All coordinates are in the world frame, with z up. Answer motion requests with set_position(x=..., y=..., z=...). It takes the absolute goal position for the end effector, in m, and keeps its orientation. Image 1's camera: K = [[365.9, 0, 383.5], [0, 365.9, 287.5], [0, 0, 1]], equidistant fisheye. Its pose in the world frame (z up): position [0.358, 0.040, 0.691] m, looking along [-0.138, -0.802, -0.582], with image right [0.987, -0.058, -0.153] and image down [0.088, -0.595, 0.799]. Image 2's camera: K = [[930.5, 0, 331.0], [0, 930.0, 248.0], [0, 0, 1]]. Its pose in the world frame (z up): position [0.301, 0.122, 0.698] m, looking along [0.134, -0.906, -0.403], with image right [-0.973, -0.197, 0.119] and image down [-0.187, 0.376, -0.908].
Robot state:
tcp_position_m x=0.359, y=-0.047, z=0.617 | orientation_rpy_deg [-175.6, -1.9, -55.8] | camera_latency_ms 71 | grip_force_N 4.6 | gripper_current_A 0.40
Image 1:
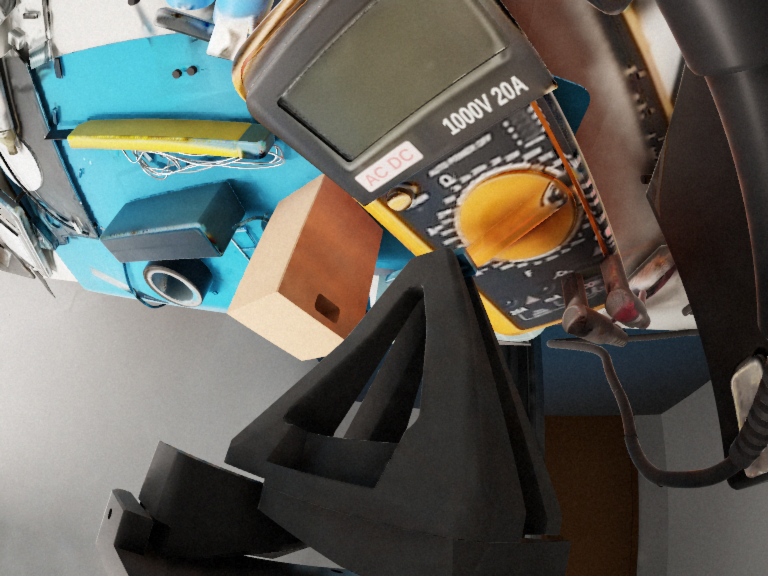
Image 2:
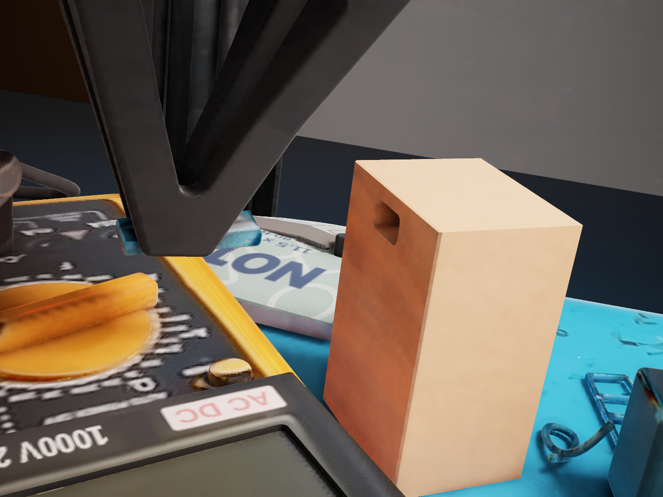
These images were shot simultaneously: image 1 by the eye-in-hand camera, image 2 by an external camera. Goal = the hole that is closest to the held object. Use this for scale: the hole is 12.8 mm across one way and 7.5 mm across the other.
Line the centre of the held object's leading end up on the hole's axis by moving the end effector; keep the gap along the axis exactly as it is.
set_position(x=0.359, y=-0.047, z=0.617)
